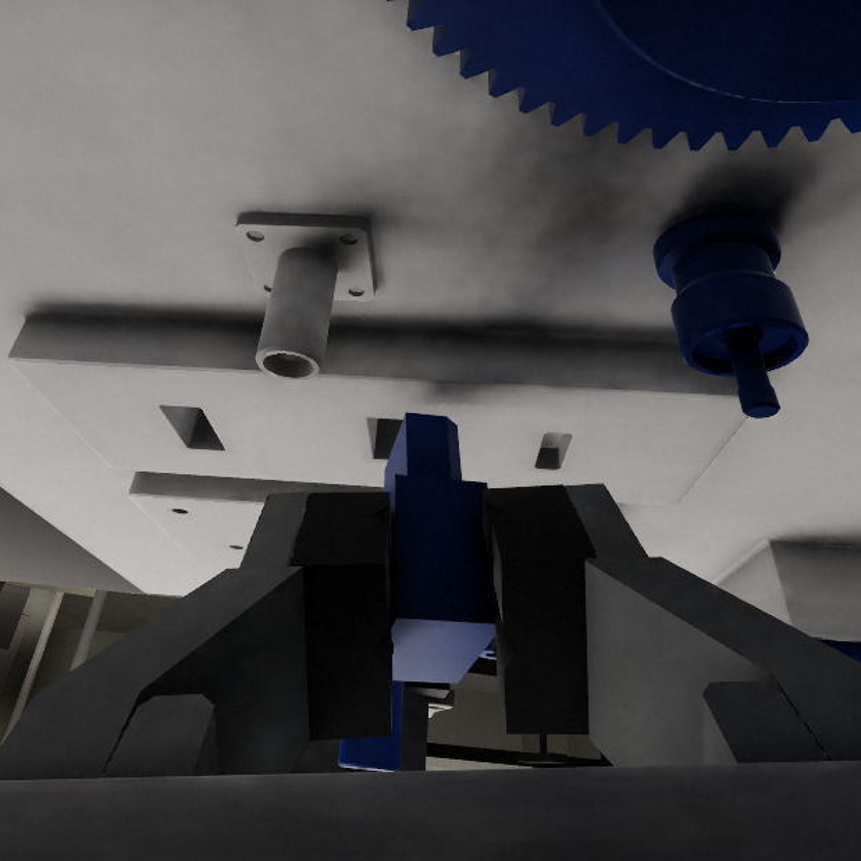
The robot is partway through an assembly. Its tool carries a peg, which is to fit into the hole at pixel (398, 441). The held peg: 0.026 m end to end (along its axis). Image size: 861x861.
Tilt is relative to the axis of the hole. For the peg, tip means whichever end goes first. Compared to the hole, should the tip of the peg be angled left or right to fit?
Right.
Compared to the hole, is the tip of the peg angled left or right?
Left.
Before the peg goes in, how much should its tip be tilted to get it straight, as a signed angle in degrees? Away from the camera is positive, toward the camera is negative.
-9°
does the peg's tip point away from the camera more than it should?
yes
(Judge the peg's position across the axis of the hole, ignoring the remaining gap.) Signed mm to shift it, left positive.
3.7 mm
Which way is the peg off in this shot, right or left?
It's off to the right.
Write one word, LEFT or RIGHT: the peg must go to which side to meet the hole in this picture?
LEFT
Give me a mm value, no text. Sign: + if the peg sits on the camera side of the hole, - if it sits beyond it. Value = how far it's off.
18.9
